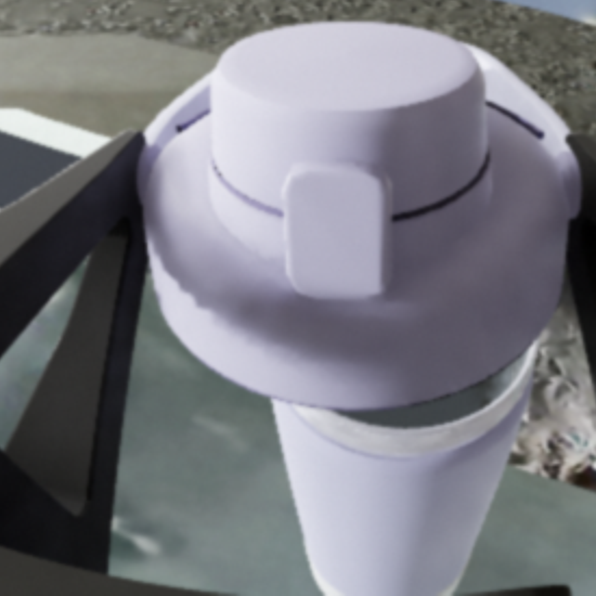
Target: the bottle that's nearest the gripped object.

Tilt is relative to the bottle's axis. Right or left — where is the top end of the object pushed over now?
It is pushed over to the left.
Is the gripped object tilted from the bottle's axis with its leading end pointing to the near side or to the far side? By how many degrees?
Near side, 10°
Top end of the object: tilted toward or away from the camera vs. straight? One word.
away
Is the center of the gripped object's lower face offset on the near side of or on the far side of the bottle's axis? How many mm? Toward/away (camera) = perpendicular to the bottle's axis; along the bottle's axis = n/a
Near side, 19.4 mm
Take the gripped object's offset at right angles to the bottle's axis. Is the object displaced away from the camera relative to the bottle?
No
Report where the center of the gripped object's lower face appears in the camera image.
(358, 265)
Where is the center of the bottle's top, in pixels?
(403, 320)
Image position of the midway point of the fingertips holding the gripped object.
(355, 167)
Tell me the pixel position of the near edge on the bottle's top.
(403, 436)
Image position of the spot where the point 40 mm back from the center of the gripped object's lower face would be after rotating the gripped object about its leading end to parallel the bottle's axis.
(359, 78)
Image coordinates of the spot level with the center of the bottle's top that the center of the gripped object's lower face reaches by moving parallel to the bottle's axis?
(359, 384)
